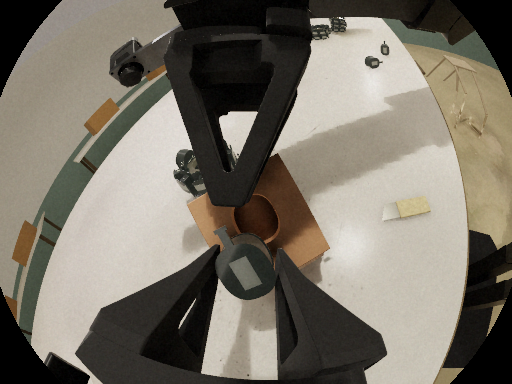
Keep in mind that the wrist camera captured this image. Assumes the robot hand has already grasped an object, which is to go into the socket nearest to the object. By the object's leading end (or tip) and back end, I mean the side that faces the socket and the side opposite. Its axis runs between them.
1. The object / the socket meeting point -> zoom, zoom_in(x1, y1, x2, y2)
zoom_in(170, 130, 350, 310)
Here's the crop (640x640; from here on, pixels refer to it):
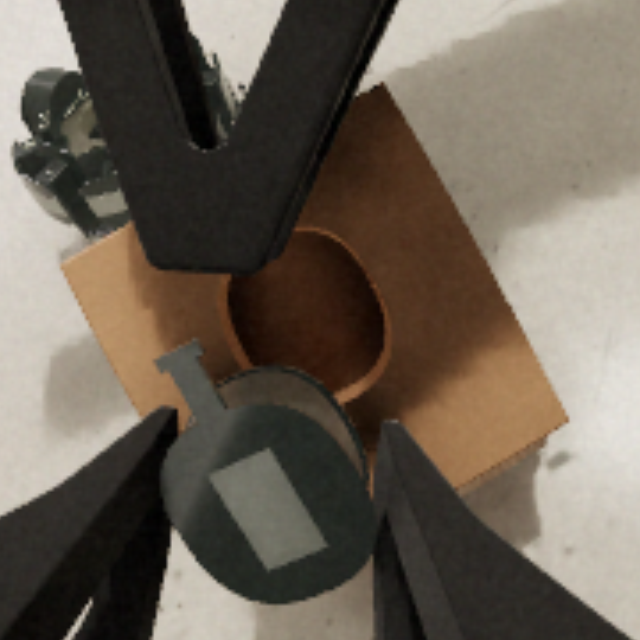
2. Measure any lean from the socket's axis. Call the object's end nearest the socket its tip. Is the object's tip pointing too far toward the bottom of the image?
No
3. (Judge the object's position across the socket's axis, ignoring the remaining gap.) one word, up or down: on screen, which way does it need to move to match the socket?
up
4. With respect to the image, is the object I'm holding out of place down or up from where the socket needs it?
down
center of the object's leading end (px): (278, 457)
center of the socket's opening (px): (304, 320)
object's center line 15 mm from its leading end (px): (271, 495)
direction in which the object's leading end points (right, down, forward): [0.03, -0.06, 1.00]
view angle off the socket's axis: 5°
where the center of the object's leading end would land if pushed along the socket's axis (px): (281, 442)
